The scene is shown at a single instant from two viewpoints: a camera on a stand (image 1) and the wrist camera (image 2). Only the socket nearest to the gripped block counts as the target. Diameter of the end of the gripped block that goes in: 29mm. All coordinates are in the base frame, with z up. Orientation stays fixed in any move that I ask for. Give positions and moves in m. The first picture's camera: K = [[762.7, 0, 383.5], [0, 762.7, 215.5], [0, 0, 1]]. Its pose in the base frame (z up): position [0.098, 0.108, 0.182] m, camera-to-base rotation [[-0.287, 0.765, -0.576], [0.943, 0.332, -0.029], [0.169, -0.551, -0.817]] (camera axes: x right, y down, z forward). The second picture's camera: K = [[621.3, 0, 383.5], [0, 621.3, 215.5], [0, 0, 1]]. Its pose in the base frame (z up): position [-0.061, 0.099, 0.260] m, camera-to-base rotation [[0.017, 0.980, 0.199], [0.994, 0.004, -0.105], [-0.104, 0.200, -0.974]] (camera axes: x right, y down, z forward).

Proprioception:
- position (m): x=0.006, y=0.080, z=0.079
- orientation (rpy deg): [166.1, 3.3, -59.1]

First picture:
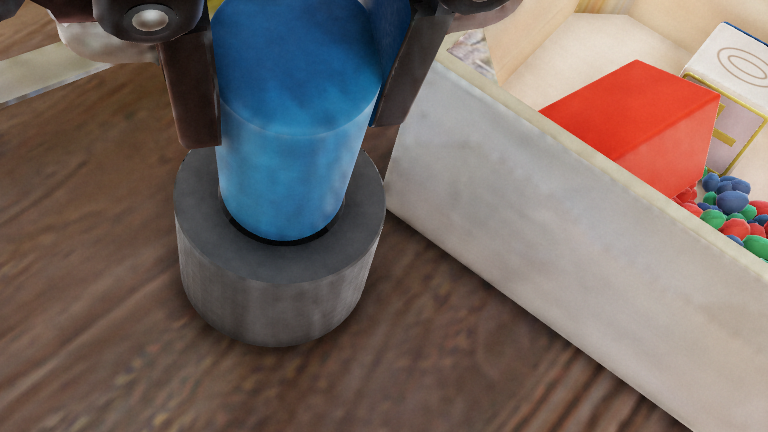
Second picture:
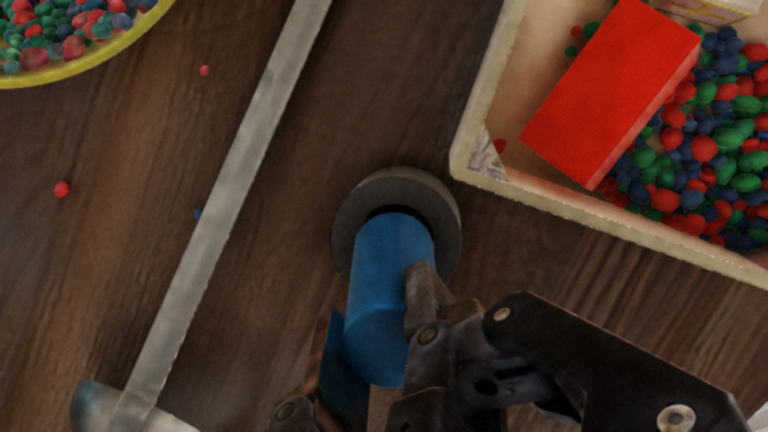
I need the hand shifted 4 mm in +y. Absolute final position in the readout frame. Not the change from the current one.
x=0.006, y=0.084, z=0.079
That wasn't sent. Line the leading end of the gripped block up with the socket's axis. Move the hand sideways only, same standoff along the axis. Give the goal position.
x=0.006, y=0.080, z=0.079
